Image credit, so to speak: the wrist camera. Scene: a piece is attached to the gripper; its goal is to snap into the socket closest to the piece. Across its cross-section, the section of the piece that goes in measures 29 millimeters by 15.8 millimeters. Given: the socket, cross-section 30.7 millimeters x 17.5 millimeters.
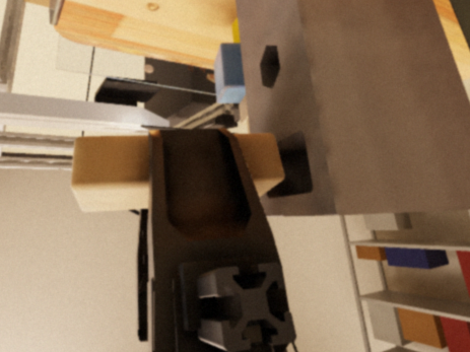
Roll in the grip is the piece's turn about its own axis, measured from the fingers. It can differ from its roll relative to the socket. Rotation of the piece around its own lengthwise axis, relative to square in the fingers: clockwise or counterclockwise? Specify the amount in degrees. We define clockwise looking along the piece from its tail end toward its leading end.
1° clockwise
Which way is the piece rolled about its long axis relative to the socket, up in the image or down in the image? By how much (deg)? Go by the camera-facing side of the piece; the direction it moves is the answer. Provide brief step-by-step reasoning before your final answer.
Across its leading end, its midline runs from (259, 148) to (269, 192)
Matched to the socket, that would run from (261, 147) to (267, 193)
So it's rolled about 11° up in the image
So: 11° up
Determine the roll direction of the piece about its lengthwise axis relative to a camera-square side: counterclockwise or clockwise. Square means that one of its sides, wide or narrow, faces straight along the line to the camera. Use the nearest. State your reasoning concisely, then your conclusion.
Across its leading end, its midline runs from (259, 148) to (269, 192)
Square to the camera, that would run from (262, 147) to (266, 193)
So it's rolled about 18° counterclockwise
So: Counterclockwise
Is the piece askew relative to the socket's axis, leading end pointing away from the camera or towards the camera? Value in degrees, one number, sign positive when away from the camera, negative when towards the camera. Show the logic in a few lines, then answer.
If it were straight, the piece would be seen about 66° from end-on
It's seen about 66° from end-on
Its tail end leans 66 - 66 = 0°
So: 0
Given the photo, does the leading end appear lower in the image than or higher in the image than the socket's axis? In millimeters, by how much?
0.6 mm lower
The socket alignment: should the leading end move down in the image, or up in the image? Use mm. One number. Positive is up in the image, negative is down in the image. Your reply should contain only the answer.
+0.6
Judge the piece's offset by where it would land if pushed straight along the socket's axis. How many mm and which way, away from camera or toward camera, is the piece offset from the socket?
8.6 mm away from the camera.
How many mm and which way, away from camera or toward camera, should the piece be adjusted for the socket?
8.6 mm toward the camera.
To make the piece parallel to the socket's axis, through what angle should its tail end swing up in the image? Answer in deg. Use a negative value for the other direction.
+1
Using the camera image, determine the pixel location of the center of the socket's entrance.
(283, 167)
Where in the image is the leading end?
(264, 169)
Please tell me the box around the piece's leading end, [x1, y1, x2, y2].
[246, 131, 288, 202]
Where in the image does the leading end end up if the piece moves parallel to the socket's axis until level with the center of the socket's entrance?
(272, 169)
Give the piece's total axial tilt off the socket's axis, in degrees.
1
